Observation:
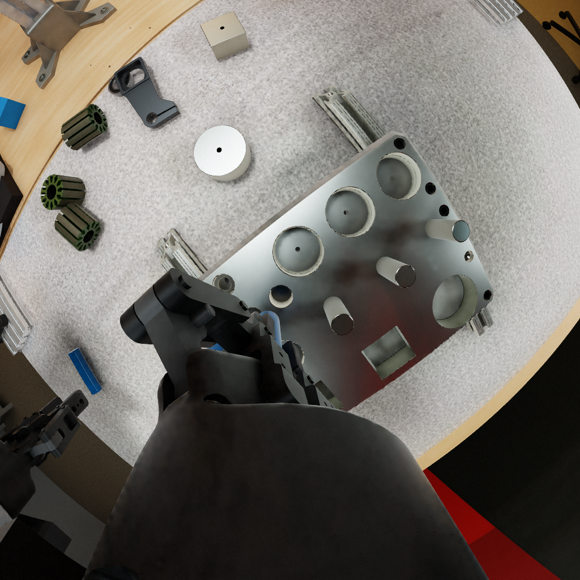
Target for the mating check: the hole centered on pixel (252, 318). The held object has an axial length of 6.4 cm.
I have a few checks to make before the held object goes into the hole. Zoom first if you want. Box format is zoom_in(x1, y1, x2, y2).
zoom_in(210, 260, 320, 370)
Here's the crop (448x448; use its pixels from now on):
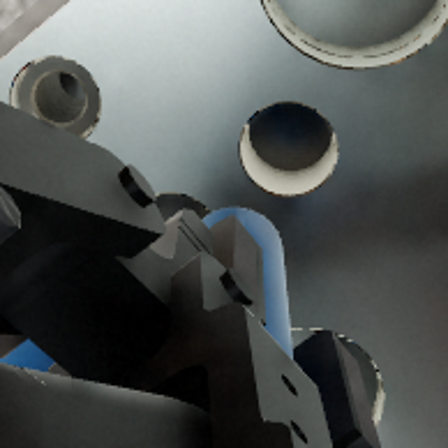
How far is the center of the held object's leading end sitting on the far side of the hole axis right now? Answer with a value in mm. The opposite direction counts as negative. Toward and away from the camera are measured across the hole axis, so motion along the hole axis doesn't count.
-5
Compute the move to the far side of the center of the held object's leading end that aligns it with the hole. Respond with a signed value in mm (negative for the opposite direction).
5
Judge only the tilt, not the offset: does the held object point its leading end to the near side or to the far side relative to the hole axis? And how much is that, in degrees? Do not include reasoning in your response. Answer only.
2° to the far side
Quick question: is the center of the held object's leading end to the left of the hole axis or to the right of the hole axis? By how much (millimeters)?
12 mm right
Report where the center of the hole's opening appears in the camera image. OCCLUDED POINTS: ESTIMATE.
(171,238)
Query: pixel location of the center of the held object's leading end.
(235,251)
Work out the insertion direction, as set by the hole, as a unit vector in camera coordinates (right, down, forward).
[0.00, -0.23, 0.97]
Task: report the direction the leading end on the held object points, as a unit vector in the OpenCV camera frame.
[-0.06, -0.22, 0.97]
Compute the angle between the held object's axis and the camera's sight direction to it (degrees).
19
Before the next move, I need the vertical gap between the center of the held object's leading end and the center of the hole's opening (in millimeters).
10
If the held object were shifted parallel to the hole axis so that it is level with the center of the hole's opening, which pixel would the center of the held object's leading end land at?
(238,234)
